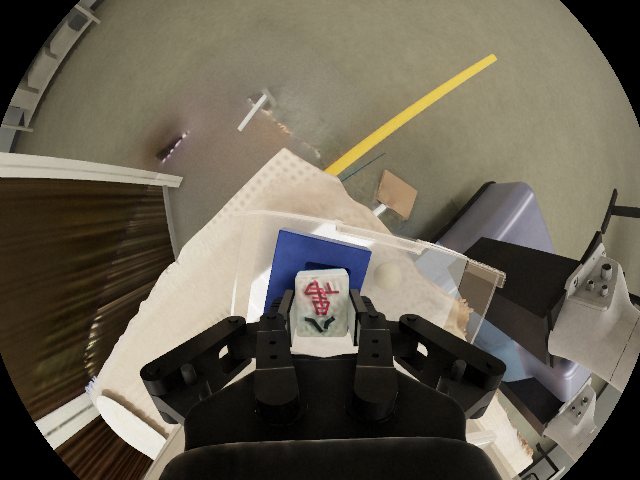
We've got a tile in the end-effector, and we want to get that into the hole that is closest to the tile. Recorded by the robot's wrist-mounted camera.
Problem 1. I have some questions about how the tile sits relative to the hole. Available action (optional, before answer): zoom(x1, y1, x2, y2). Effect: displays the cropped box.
zoom(270, 220, 370, 320)
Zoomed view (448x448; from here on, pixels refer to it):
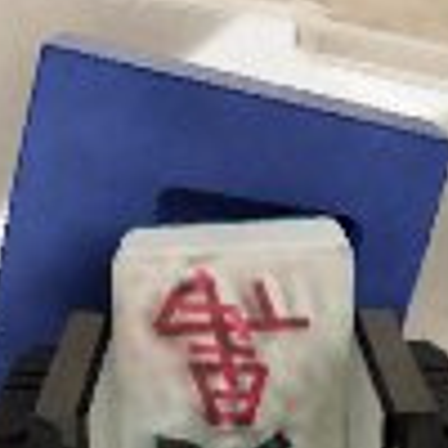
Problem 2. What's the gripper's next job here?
Swing the tile's back end 3° away from the camera, pivoting on its leading end. Turn it 14° clockwise, as seen from its back end. Then push it straight in.
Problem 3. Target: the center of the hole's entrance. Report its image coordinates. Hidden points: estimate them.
(233,323)
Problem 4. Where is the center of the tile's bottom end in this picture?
(231,350)
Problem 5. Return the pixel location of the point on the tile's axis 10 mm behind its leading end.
(232,371)
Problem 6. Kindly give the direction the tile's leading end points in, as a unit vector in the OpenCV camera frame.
[0.00, -0.09, 1.00]
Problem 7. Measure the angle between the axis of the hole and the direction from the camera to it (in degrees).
21
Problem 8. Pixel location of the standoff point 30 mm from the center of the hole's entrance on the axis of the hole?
(235,396)
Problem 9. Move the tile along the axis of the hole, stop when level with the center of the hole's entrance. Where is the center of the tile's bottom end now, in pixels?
(230,322)
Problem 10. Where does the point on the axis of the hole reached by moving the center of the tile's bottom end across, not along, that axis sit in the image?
(233,350)
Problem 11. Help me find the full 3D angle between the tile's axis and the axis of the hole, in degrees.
3
